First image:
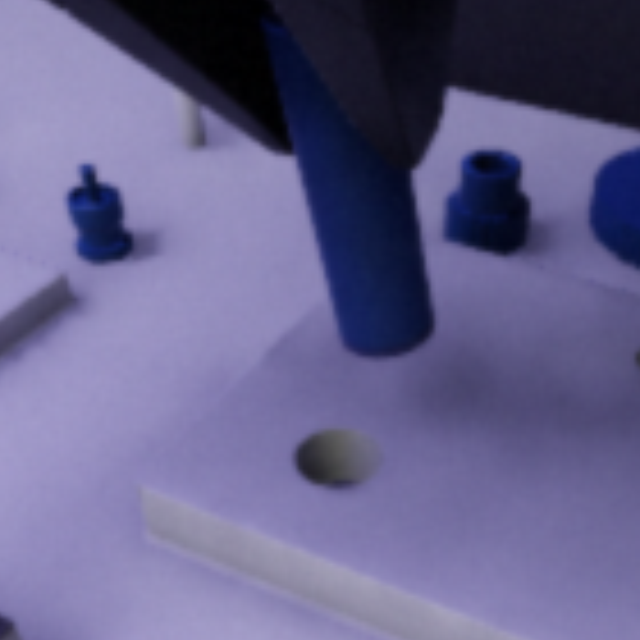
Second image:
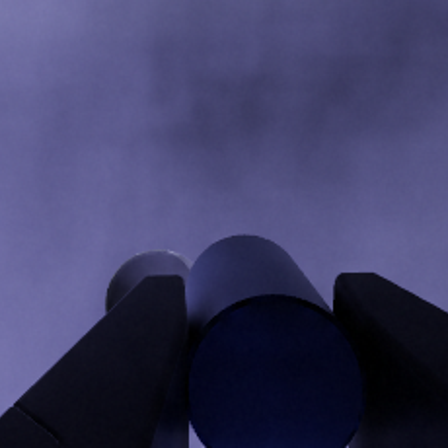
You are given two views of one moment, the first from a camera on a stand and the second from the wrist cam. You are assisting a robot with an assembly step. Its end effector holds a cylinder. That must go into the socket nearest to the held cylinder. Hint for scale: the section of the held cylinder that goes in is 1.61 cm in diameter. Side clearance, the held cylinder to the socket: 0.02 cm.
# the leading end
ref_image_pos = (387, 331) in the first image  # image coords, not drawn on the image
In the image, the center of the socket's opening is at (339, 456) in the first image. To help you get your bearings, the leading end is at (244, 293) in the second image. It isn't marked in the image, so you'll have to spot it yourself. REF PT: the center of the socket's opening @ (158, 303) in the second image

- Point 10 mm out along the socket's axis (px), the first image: (337, 415)
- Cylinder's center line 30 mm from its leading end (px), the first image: (352, 154)
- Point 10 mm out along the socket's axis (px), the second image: (165, 309)
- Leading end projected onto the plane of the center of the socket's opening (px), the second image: (210, 279)
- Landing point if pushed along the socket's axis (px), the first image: (388, 459)

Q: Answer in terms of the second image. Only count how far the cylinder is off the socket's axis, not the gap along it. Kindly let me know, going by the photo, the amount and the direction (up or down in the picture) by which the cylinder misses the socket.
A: Up, 3.7 mm

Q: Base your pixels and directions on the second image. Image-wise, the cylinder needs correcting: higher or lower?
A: Lower

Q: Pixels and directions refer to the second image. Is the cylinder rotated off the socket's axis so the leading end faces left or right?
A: Right

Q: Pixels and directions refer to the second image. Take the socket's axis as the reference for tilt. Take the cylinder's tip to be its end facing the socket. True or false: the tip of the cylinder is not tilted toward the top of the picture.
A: False

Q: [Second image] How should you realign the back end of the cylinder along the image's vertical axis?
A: Tilt it up

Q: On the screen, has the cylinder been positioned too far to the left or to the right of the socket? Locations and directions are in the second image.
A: It has been positioned too far to the right.

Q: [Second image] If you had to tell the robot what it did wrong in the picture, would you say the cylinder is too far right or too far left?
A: I'd say it's too far right.

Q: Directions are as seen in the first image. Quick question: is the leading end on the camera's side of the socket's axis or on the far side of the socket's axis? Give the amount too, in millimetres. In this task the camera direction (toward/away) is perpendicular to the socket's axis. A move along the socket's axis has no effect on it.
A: Camera's side, 1.2 mm

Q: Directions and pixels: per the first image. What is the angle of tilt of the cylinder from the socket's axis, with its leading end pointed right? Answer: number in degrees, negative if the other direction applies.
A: 9.5

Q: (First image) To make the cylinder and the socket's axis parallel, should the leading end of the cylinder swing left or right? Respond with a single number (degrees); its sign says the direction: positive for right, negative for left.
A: -9.5
